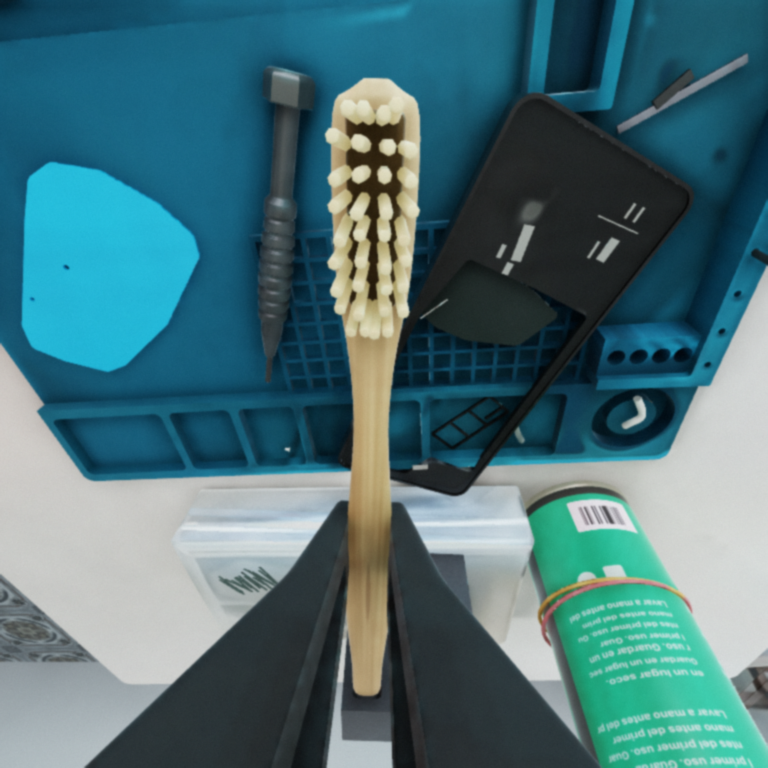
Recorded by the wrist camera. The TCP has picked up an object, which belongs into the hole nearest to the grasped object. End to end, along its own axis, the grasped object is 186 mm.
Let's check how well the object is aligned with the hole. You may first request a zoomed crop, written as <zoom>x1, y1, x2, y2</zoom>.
<zoom>310, 620, 420, 730</zoom>
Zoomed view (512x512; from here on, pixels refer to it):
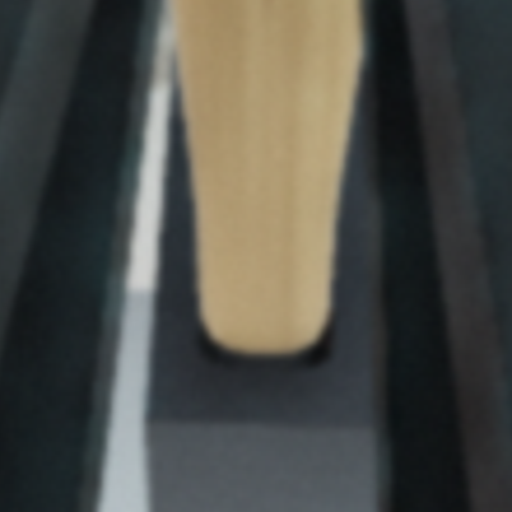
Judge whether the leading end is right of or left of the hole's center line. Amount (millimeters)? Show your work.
Leading end at (264, 335), hole at (266, 329)
Gap along the axis ≈ 5.9 mm
Pushed straight in, it lands at (262, 361)
Its miss has a component of 2.1 px left
Scale that way ≈ 12.05 px/mm
Offset = 2.1 / 12.05 = 0.2 mm
Answer: Left, 0.2 mm
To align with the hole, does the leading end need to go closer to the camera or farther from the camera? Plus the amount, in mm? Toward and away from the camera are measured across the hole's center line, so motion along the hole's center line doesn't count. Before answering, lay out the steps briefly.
Leading end at (264, 335), hole at (266, 329)
Gap along the axis ≈ 5.9 mm
Pushed straight in, it lands at (262, 361)
Its miss has a component of 32.3 px closer to the camera
Scale that way ≈ 14.37 px/mm
Offset = 32.3 / 14.37 = 2.2 mm
Answer: Farther, 2.2 mm
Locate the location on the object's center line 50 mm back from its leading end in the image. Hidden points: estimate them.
(269, 38)
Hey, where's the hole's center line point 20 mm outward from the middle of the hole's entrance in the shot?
(272, 233)
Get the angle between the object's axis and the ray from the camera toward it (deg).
18°
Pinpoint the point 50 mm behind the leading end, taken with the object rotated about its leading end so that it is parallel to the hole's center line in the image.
(280, 53)
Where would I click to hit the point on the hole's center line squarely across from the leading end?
(268, 302)
